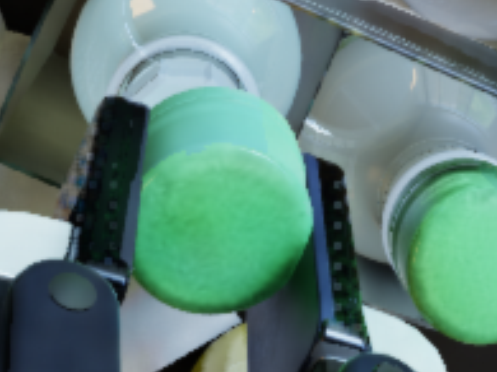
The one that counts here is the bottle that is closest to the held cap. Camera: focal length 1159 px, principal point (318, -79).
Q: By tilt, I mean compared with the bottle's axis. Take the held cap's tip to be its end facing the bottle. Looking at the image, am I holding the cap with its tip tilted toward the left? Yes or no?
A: Yes
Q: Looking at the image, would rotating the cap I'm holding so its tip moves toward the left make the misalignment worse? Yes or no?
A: Yes
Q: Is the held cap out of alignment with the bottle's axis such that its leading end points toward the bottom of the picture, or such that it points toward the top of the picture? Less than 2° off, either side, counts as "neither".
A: Up
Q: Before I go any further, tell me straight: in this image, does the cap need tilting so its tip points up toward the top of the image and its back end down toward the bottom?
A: No
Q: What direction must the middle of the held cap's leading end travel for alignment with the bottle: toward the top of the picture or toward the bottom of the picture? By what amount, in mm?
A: 1.4 mm up
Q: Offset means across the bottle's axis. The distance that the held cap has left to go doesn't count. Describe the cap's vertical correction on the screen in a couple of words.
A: Move it up
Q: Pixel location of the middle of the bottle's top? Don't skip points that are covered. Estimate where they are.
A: (180, 139)
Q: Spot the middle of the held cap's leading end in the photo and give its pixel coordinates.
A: (210, 169)
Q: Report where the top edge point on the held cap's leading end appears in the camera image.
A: (210, 85)
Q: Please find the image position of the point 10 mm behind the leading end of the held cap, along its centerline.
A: (214, 204)
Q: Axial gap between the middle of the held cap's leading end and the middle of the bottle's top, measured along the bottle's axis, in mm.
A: Can't tell exactly when looking along the axis: roughly 0 to 17 mm. A look from the side would help.
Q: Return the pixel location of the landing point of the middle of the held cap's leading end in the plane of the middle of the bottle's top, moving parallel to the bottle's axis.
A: (209, 148)
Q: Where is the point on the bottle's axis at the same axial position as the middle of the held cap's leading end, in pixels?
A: (178, 160)
